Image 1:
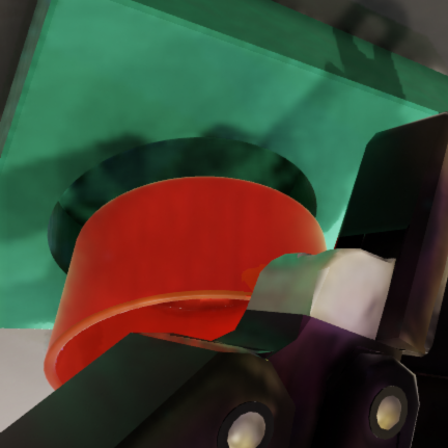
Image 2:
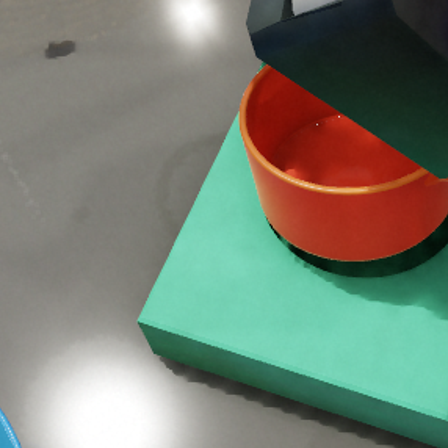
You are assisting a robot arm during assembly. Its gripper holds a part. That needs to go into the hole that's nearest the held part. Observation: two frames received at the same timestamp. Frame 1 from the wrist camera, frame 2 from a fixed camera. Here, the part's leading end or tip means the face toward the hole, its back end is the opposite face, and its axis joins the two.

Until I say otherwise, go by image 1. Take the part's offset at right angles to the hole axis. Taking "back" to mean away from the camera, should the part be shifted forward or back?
forward
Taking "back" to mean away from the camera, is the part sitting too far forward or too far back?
too far back
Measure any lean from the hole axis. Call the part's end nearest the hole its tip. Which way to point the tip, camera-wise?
Away from the camera.
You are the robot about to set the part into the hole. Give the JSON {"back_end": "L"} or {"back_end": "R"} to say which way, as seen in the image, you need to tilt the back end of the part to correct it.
{"back_end": "R"}
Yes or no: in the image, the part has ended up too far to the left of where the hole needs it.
No
